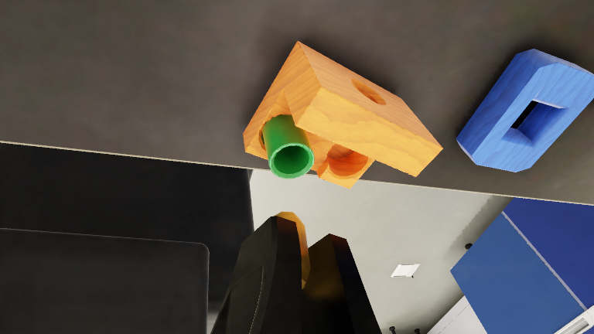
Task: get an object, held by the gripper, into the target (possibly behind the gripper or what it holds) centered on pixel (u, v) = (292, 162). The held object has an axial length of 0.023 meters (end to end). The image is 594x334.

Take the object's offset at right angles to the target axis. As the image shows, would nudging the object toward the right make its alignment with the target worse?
No
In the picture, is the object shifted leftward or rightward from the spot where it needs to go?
It's shifted leftward.
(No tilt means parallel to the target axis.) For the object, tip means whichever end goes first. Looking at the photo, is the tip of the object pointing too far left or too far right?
It's pointing too far right.
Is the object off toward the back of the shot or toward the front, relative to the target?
Toward the front
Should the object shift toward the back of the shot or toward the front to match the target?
Toward the back
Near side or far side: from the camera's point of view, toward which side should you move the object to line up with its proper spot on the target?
Far side
